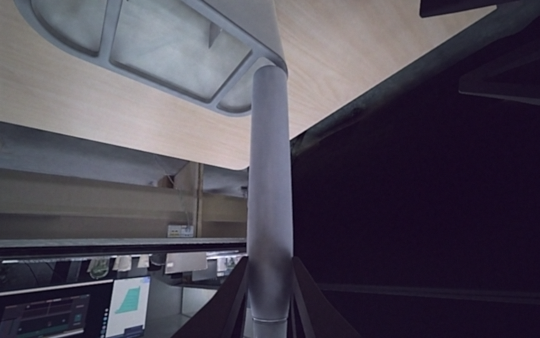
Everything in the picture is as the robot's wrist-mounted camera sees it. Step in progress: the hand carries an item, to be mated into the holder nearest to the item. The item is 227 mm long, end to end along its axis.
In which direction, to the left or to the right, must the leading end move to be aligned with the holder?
left
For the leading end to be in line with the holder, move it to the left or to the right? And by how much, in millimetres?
left, 16.2 mm
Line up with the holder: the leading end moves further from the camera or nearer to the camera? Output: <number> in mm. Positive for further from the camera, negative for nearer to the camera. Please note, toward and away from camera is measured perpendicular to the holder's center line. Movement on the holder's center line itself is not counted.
19.1
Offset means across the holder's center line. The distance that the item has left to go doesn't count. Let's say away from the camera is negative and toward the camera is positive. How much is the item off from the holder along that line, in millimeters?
+19.1 mm
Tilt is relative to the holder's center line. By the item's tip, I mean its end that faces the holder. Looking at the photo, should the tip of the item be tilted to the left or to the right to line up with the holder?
To the left.
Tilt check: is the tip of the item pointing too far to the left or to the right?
right
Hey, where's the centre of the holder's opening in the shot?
[249, 92]
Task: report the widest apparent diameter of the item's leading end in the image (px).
33 px
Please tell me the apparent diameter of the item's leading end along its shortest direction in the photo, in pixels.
26 px
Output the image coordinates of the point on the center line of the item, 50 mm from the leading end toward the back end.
[269, 137]
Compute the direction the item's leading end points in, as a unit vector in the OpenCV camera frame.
[0.00, -0.92, 0.38]
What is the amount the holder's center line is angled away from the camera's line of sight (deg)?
48°
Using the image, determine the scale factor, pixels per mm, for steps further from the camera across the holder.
0.9
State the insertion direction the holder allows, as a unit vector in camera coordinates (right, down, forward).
[-0.09, -0.92, 0.38]
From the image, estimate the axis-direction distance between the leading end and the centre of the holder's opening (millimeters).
5.4 mm
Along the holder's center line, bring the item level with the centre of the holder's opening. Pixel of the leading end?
[269, 72]
